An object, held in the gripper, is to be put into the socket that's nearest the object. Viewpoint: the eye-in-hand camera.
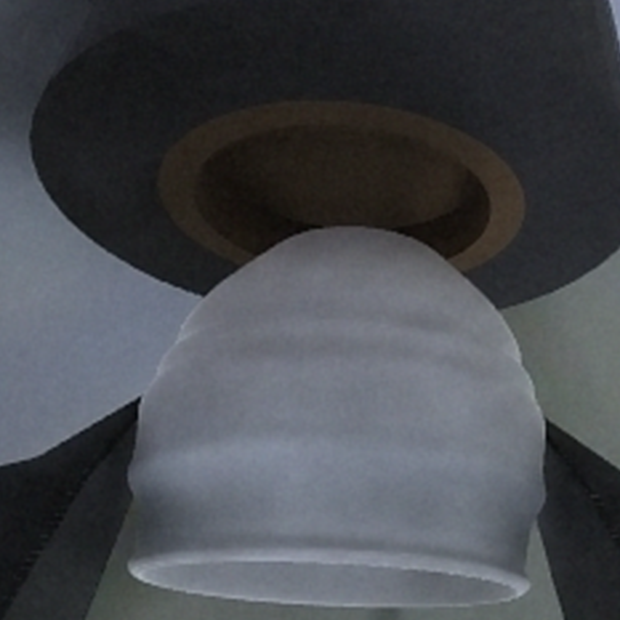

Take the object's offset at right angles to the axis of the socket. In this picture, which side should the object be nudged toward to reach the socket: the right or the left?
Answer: It should be nudged toward the left.

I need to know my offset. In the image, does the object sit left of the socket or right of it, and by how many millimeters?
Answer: Right of it, 3.8 mm

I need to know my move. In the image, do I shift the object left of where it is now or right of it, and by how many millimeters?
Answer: Left of it, 3.8 mm
